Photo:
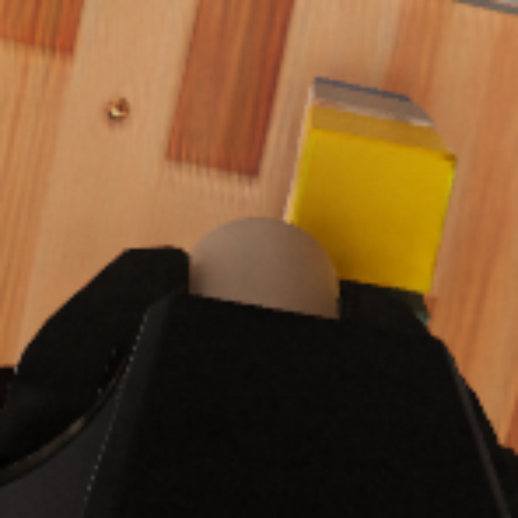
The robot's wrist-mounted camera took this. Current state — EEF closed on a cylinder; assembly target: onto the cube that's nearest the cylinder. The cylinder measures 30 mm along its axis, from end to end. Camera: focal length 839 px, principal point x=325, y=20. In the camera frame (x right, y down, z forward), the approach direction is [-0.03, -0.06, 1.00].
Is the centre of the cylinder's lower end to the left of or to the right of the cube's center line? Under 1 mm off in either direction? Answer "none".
left

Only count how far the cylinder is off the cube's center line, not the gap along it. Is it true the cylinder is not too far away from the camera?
No

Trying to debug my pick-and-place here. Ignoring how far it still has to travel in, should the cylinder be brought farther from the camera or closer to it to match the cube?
Closer

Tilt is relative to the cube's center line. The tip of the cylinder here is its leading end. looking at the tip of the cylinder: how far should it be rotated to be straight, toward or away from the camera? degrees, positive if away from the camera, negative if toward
+9°
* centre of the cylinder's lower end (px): x=258, y=288
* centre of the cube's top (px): x=371, y=213
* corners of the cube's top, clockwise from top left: x=309, y=127, x=460, y=155, x=431, y=297, x=282, y=270
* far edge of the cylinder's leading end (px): x=264, y=359
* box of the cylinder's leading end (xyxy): [177, 214, 338, 359]
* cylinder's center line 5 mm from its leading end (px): x=257, y=303
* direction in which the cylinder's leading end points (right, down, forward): [-0.03, -0.22, 0.97]
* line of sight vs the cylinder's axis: 31 degrees
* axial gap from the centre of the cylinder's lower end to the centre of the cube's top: 9.7 mm
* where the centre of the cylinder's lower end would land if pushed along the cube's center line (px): x=260, y=269
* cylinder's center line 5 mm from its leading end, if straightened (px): x=257, y=299
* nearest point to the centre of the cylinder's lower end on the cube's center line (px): x=375, y=228
